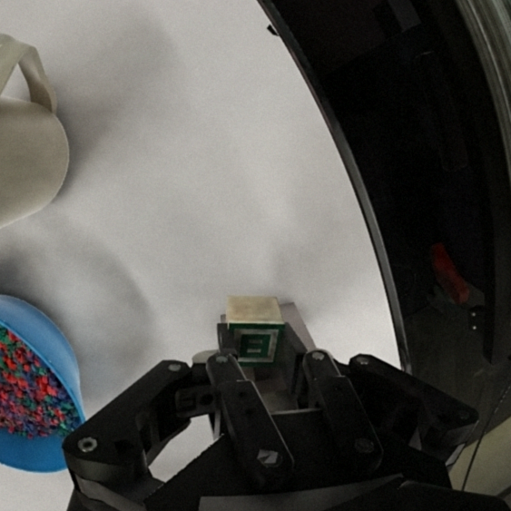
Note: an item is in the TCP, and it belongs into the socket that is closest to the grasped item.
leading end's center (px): [249, 350]
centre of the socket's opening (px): [281, 371]
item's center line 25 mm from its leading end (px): [254, 313]
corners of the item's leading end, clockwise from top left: [224, 335], [270, 335], [277, 367], [225, 366]
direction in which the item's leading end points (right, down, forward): [-0.02, 0.87, 0.50]
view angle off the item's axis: 50.7°
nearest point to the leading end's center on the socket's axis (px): [280, 362]
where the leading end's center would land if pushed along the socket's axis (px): [251, 359]

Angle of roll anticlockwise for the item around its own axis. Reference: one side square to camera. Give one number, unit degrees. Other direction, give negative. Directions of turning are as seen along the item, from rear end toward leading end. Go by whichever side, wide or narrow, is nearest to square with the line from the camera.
+9.2

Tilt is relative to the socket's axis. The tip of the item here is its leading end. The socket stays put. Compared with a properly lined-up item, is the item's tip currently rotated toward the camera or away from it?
The tip is rotated 4.2° away from the camera.

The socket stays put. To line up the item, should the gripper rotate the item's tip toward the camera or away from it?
Rotate the tip 4.2° toward the camera.

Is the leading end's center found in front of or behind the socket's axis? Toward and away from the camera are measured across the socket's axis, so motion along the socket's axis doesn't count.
behind

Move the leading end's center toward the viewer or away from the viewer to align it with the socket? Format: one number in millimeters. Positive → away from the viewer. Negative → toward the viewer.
-14.8

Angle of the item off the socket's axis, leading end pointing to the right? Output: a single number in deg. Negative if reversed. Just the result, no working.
-12.5

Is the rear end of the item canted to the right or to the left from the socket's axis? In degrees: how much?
right, 12.5°
